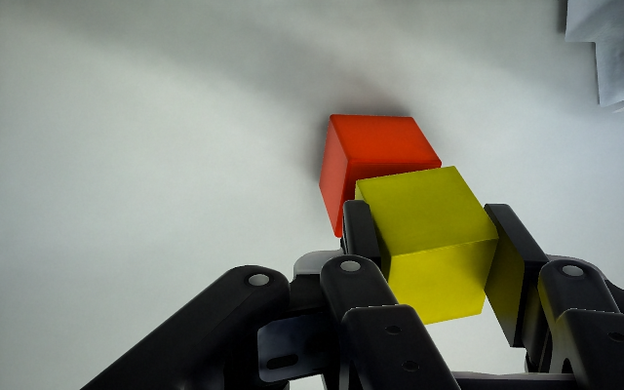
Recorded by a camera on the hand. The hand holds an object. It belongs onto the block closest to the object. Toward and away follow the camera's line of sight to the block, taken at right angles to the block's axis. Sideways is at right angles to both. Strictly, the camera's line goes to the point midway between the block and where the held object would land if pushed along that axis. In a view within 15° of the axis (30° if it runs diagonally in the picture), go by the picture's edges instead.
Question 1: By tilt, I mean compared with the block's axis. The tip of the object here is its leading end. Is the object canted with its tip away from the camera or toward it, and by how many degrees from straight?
Tip toward the camera, 6°
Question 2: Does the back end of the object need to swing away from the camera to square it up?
No
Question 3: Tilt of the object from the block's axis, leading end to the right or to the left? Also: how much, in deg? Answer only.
1 deg left
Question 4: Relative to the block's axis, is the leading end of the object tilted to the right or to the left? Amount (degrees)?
1 deg left
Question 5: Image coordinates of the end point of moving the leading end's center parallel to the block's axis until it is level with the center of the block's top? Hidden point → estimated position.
[390, 191]
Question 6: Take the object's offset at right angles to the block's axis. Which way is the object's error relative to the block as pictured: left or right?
Right
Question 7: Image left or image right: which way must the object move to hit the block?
Image left
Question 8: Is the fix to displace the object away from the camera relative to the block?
Yes
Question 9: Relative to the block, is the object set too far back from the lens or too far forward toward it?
Too far forward toward the lens, 3.2 mm.
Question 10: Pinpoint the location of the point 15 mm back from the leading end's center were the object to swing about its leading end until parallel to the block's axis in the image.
[416, 244]
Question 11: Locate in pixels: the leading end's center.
[400, 212]
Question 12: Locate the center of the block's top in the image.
[388, 201]
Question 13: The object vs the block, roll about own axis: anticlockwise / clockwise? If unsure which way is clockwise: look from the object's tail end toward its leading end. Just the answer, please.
Anticlockwise
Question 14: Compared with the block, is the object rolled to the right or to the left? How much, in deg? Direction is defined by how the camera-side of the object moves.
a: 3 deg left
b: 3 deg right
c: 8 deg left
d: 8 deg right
c
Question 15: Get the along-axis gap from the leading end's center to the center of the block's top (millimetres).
10.6
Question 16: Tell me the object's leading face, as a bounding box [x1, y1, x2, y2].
[350, 164, 454, 256]
